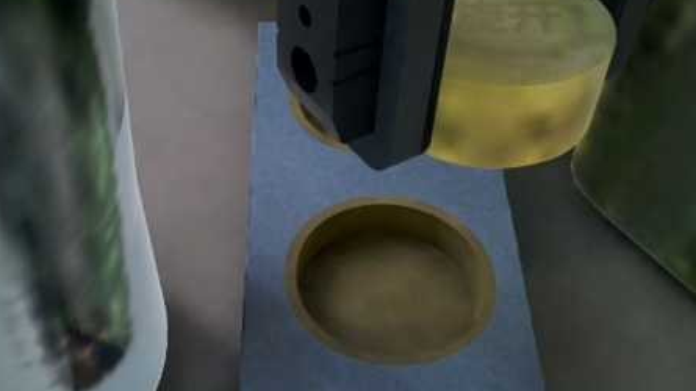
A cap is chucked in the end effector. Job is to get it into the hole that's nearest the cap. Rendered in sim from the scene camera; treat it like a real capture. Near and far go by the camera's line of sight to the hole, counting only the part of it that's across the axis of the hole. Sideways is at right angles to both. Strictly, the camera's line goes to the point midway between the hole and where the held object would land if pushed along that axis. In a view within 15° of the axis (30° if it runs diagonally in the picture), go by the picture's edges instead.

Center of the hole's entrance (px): (388, 275)
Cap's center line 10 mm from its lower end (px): (494, 47)
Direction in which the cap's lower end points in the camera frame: [0.07, 0.67, 0.74]
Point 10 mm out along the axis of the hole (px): (396, 240)
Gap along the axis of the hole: 35.4 mm
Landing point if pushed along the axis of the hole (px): (438, 248)
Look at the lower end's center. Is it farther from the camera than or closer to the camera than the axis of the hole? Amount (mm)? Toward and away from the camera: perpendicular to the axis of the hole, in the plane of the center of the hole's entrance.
8.7 mm farther
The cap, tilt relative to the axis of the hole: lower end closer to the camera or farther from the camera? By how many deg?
3.4° closer
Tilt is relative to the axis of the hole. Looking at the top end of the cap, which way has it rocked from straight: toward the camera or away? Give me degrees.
Away from the camera, 3.4°
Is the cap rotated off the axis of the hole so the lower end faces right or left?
Right
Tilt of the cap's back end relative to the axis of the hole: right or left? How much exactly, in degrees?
2.8° left
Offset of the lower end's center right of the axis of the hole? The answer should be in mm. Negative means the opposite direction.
7.2
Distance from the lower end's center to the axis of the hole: 11.3 mm
